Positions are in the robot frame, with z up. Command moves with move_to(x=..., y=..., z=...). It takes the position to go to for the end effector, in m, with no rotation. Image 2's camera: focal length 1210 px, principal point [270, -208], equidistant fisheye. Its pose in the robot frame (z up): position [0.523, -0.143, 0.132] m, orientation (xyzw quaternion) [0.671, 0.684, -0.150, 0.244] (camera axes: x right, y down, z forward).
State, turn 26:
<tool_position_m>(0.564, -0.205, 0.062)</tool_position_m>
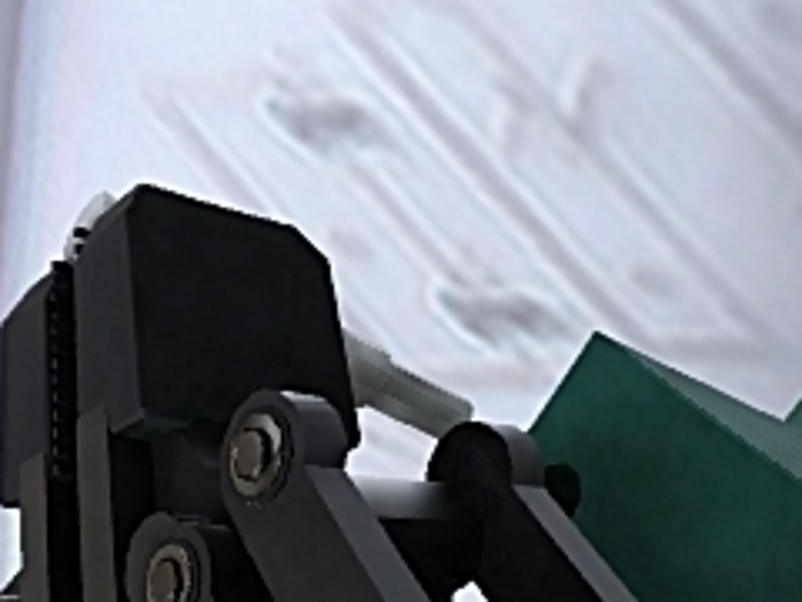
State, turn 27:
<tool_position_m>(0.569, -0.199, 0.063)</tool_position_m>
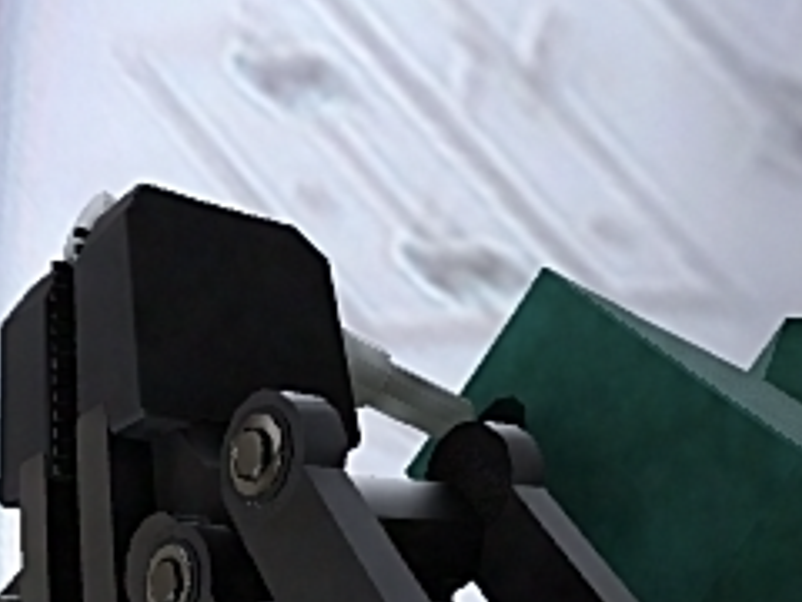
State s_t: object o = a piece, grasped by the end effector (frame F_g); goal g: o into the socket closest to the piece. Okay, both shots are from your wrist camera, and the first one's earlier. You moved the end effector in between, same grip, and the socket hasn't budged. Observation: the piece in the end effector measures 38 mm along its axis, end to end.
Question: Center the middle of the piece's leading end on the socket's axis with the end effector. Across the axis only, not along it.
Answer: move_to(x=0.568, y=-0.197, z=0.064)

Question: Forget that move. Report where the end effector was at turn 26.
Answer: (0.564, -0.205, 0.062)

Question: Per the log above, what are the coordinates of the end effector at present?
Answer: (0.569, -0.199, 0.063)
